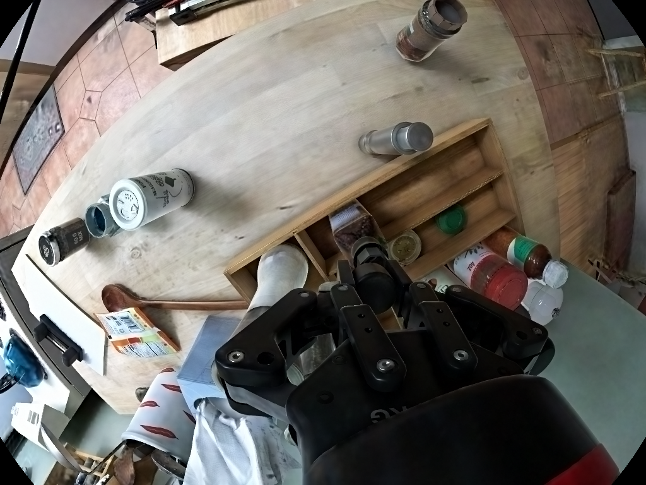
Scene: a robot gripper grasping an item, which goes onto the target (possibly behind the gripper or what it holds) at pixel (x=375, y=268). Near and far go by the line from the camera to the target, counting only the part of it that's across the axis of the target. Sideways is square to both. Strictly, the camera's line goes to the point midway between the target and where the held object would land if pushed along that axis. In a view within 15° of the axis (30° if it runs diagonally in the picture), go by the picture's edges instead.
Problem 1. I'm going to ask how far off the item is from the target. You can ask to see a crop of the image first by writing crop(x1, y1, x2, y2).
crop(320, 230, 420, 330)
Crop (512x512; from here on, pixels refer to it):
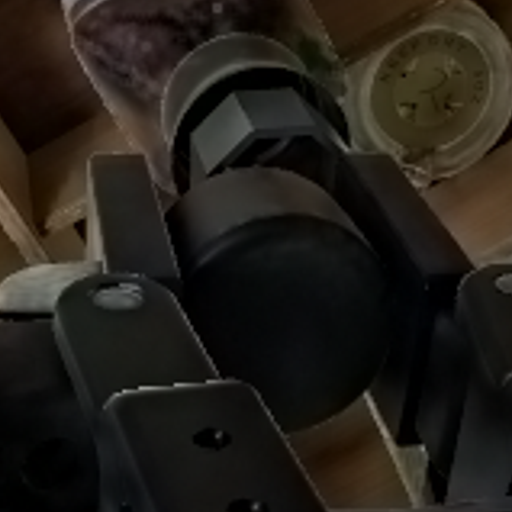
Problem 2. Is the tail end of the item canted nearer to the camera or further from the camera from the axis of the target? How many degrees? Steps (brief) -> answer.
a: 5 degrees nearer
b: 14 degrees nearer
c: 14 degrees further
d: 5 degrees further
If it were straight, the item would be seen about 31° from end-on
It's seen about 26° from end-on
Its tail end leans 31 - 26 = 5° nearer to the camera, so its leading end points further from the camera
Final answer: a
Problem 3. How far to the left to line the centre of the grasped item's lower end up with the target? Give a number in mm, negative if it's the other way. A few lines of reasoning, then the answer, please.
Leading end at [250, 270], target at [282, 198]
Gap along the axis ≈ 16.6 mm
Pushed straight on, it lands at [226, 211]
Its miss has a component of 56.6 px to the left
Scale that way ≈ 7.48 px/mm
Offset = 56.6 / 7.48 = 7.6 mm
Final answer: -7.6
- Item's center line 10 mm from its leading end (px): [267, 303]
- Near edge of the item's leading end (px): [206, 178]
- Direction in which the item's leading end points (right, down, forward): [-0.03, -0.24, 0.97]
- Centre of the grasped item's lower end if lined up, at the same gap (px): [312, 255]
